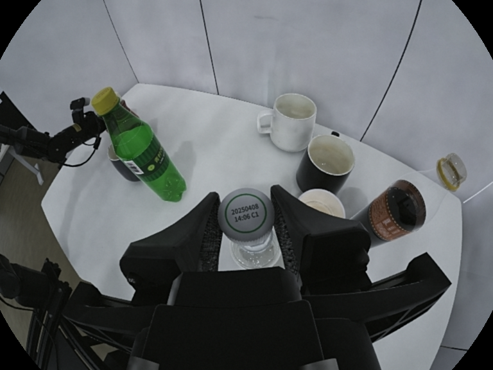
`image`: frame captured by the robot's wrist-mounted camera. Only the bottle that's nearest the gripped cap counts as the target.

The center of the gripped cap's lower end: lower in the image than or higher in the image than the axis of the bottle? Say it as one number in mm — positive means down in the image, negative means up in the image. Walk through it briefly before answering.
Leading end at (247,220), bottle at (253,230)
Gap along the axis ≈ 36.7 mm
Pushed straight on, it lands at (250,234)
Its miss has a component of 3.0 px down in the image
Scale that way ≈ 1.24 px/mm
Offset = 3.0 / 1.24 = 2.4 mm
Answer: 2.4
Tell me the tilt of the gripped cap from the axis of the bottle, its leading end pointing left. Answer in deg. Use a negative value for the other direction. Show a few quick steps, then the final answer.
Leading end at (247,220)
10 mm back along its center line: (246,215)
If it were straight, that would be at (246,215)
The difference has a component of 0.0 px left
At about 1.83 px/mm, that's 0.0 / 1.83 = 0.0 mm
Its tail end leans asin(0.0 / 10) = 0° that way
Answer: 0
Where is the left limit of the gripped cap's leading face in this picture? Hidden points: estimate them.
(221,220)
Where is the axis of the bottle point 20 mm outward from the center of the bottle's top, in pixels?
(253,224)
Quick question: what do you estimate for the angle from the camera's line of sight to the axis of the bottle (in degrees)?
14
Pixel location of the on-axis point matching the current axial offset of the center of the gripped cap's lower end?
(252,216)
